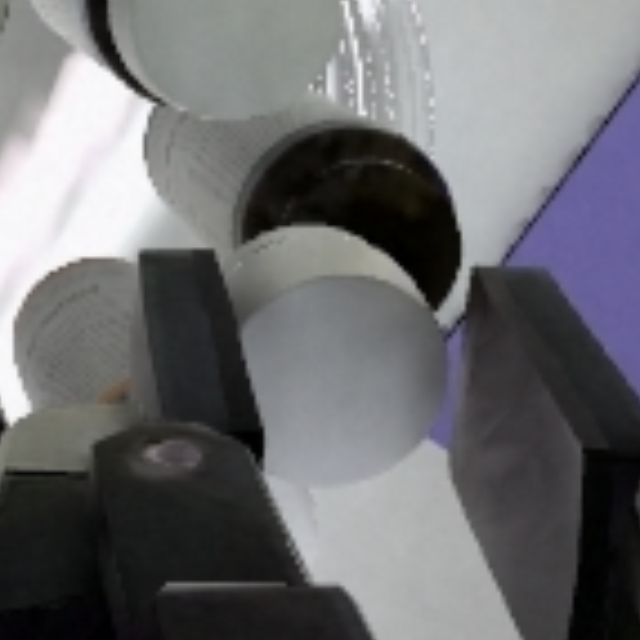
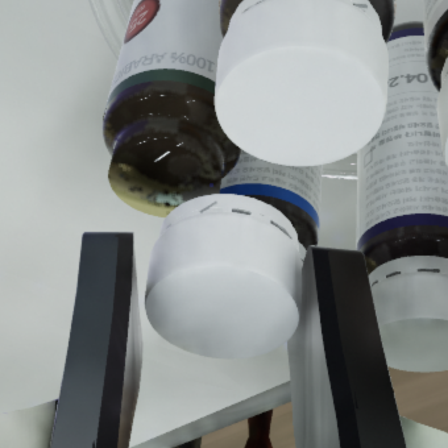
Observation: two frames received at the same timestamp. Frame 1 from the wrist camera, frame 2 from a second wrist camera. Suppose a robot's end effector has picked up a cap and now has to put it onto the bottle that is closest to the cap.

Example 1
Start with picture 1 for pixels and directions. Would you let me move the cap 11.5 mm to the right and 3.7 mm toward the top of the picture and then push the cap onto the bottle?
Not yet. Swing the cap's back end 8° toward the top of the picture, pivoting on its leading end. Then make that move, and guide it straight on.
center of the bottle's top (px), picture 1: [376, 254]
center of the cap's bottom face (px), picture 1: [299, 324]
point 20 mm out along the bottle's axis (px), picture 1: [442, 303]
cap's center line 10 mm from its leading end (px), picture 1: [325, 367]
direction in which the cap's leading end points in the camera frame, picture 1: [-0.11, -0.30, 0.95]
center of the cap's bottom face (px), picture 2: [228, 243]
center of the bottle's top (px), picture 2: [163, 184]
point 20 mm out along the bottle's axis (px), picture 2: [143, 289]
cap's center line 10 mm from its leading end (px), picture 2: [223, 296]
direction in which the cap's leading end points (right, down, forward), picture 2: [0.11, -0.74, 0.66]
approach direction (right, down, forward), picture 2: [0.13, -0.82, 0.56]
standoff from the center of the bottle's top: 12.5 mm
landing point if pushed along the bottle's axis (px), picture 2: [236, 178]
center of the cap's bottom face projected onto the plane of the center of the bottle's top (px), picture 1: [266, 292]
